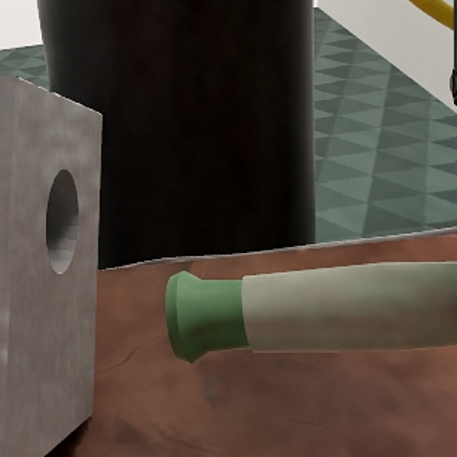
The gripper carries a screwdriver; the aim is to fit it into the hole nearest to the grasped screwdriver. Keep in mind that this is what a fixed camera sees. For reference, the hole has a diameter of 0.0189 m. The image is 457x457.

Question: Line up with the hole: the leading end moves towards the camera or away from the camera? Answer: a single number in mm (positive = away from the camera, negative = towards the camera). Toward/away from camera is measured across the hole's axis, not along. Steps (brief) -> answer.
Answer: Leading end at (176, 317), hole at (63, 220)
Gap along the axis ≈ 21.7 mm
Pushed straight in, it lands at (53, 306)
Its miss has a component of 3.8 px towards the camera
Scale that way ≈ 1.76 px/mm
Offset = 3.8 / 1.76 = 2.2 mm
=> 2.2

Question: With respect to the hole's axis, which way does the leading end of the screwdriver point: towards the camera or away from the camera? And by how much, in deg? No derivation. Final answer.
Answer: 4 deg away

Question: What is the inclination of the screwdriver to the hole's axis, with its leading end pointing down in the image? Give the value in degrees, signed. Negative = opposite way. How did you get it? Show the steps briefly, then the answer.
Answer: Leading end at (176, 317)
30 mm back along its center line: (368, 307)
If it were straight, that would be at (370, 334)
The difference has a component of 27.8 px up in the image
At about 6.74 px/mm, that's 27.8 / 6.74 = 4.1 mm
Its rear end leans asin(4.1 / 30) = 8° that way, so its leading end points down in the image
=> 8

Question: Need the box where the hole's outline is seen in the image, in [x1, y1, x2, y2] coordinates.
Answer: [45, 168, 78, 274]

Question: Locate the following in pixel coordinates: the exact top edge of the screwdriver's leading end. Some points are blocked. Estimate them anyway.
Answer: (172, 272)

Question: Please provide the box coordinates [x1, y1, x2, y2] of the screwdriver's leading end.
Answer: [164, 272, 187, 363]

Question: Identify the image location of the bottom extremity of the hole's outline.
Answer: (59, 274)
